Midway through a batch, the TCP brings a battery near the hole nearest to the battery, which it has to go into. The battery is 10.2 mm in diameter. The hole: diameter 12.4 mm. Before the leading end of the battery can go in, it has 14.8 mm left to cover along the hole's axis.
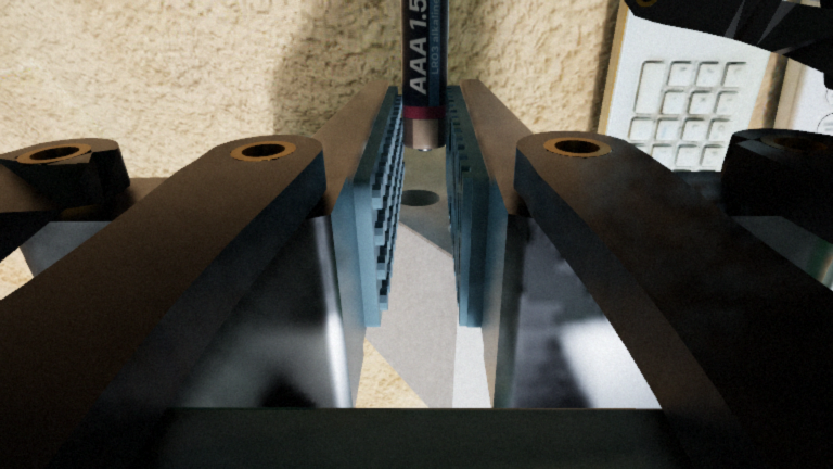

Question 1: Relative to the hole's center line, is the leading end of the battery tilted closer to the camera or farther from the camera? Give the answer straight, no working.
closer

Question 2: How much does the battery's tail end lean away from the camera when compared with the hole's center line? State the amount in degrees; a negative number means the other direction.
4

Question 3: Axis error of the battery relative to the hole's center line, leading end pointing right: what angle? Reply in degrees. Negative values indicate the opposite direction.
1

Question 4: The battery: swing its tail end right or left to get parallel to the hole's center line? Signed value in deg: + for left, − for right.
-1

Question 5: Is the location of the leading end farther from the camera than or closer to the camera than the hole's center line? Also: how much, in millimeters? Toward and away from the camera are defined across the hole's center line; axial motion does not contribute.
closer, 7.4 mm

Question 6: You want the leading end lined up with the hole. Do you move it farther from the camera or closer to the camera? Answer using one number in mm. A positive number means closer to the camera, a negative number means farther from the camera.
-7.4

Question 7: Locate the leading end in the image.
(424, 150)

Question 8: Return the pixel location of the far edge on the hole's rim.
(416, 189)

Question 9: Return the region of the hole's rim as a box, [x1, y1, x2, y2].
[393, 189, 440, 206]

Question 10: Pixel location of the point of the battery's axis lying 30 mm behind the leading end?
(424, 10)

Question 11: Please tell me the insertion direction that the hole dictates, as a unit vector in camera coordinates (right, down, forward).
[-0.01, 0.90, 0.43]

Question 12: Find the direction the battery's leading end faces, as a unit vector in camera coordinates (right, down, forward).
[0.00, 0.93, 0.36]

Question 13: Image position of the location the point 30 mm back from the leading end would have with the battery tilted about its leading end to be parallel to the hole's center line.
(426, 10)

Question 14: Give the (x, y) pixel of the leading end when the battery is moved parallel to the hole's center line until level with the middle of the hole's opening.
(423, 208)

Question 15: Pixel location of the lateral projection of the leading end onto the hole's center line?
(417, 142)
